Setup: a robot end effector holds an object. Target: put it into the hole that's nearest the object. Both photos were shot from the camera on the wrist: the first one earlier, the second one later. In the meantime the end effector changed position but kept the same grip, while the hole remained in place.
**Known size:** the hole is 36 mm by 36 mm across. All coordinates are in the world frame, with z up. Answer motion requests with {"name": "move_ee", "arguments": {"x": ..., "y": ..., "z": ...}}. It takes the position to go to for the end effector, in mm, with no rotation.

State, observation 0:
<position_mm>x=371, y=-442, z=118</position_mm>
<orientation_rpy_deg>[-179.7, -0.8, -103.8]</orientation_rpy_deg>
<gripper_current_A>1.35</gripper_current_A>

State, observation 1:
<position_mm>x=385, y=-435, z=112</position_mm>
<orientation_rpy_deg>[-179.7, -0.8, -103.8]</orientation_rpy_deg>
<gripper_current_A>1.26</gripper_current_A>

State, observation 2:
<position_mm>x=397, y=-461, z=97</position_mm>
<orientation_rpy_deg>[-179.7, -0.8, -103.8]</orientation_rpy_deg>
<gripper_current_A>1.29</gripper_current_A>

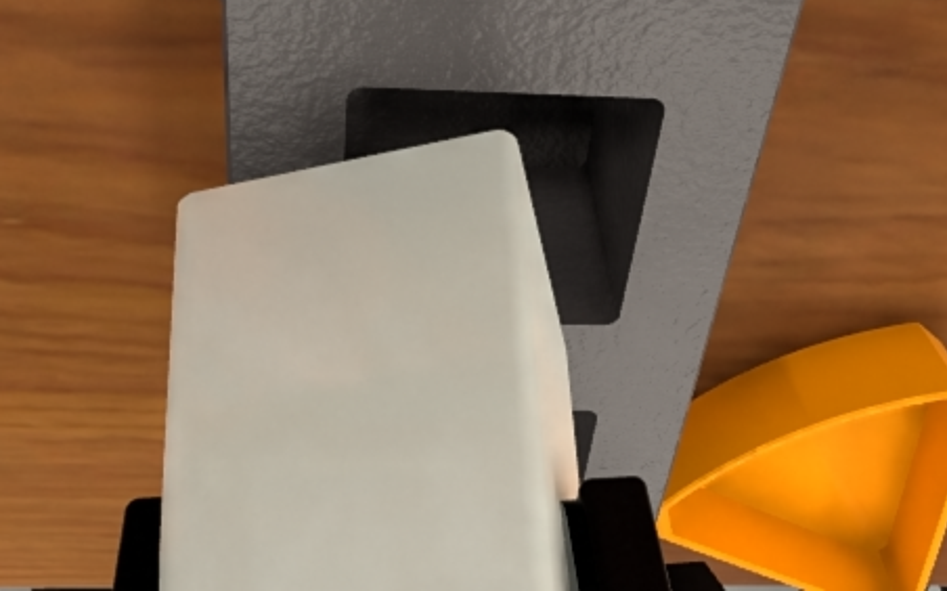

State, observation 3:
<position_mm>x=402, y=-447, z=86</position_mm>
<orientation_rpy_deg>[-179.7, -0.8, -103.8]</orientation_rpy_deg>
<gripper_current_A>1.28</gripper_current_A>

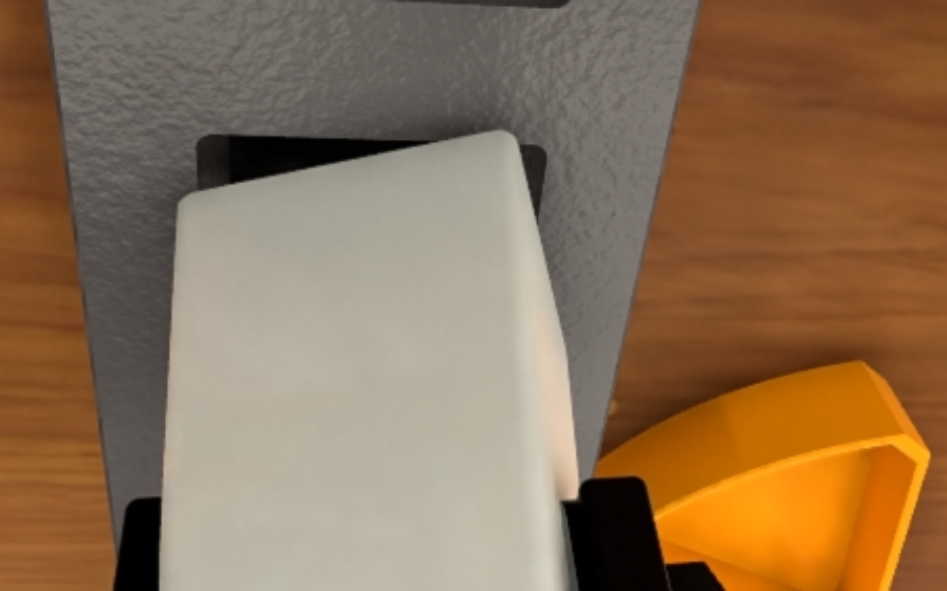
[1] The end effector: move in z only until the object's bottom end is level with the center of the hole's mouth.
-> {"name": "move_ee", "arguments": {"x": 402, "y": -447, "z": 85}}
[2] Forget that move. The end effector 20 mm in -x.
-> {"name": "move_ee", "arguments": {"x": 382, "y": -447, "z": 86}}
